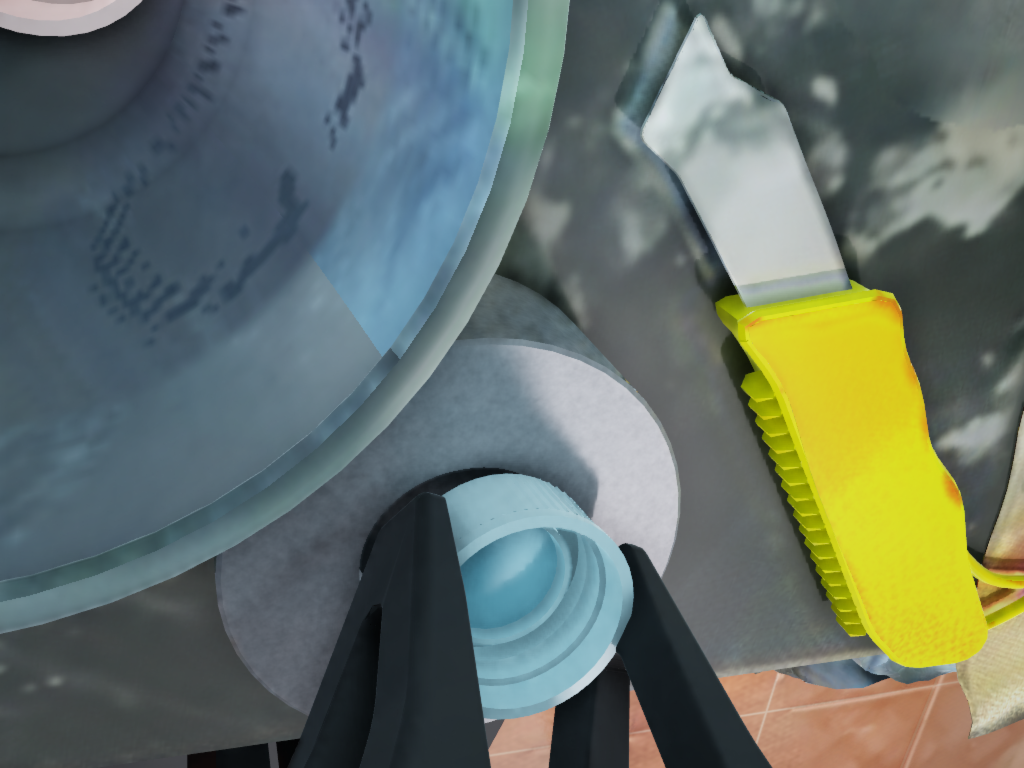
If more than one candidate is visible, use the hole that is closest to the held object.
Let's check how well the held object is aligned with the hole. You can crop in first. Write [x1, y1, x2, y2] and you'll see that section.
[270, 378, 660, 768]
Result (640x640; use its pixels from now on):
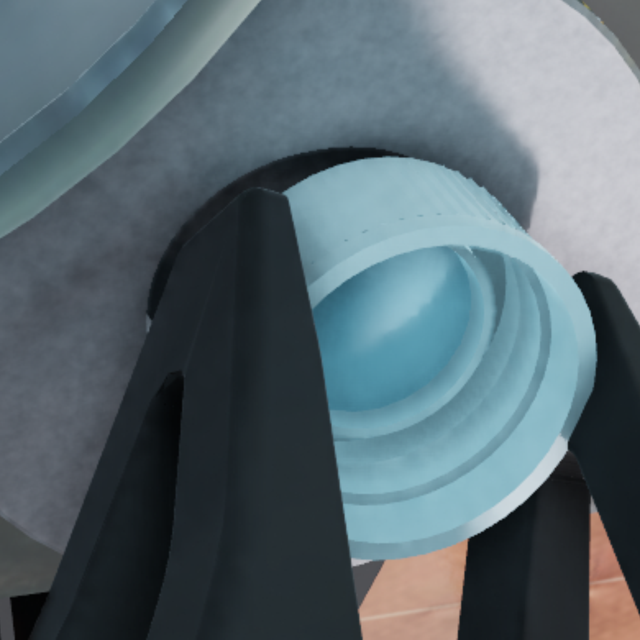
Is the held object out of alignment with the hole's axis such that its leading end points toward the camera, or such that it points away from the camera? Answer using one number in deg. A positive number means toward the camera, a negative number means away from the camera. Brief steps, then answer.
If it were straight, the held object would be seen about 41° from end-on
It's seen about 35° from end-on
Its tail end leans 41 - 35 = 6° toward the camera, so its leading end points away from the camera
=> -6
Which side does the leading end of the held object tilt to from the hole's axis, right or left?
Left
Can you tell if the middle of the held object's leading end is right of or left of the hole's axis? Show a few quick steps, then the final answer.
Leading end at (362,303), hole at (320,296)
Gap along the axis ≈ 3.2 mm
Pushed straight in, it lands at (353,282)
Its miss has a component of 35.5 px right
Scale that way ≈ 10.82 px/mm
Offset = 35.5 / 10.82 = 3.3 mm
=> Right
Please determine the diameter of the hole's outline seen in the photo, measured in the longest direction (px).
350 px
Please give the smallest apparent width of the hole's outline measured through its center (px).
269 px
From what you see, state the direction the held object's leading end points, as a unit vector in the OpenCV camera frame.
[-0.34, -0.32, 0.88]
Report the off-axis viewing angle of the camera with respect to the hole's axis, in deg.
40°
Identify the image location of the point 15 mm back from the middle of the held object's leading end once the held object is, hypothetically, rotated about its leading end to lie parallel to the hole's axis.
(413,411)
